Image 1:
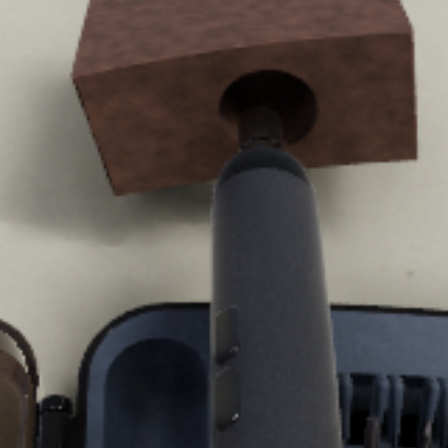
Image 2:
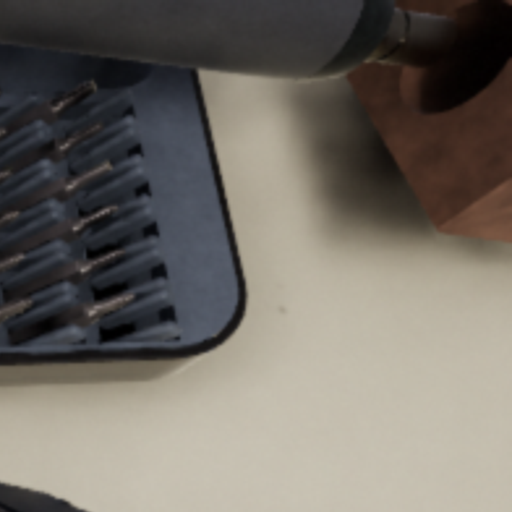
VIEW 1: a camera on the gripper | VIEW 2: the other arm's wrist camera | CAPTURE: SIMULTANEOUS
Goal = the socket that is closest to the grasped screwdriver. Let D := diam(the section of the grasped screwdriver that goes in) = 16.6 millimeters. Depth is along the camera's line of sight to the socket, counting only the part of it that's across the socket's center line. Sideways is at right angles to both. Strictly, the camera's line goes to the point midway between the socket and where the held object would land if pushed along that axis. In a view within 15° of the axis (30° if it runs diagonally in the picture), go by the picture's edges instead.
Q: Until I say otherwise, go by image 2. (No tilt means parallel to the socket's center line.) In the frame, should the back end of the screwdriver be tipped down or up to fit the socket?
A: up
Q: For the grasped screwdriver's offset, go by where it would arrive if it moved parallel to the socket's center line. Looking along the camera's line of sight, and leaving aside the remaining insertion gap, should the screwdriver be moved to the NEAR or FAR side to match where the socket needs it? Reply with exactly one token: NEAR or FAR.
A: NEAR
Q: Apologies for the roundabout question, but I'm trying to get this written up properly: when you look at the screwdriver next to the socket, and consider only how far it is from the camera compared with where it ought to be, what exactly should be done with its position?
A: Move it closer to the camera
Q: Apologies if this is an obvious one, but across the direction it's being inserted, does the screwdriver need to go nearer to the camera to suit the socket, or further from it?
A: nearer
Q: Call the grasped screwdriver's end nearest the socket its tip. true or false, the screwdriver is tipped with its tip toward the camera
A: true
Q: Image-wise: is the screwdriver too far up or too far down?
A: Too far up
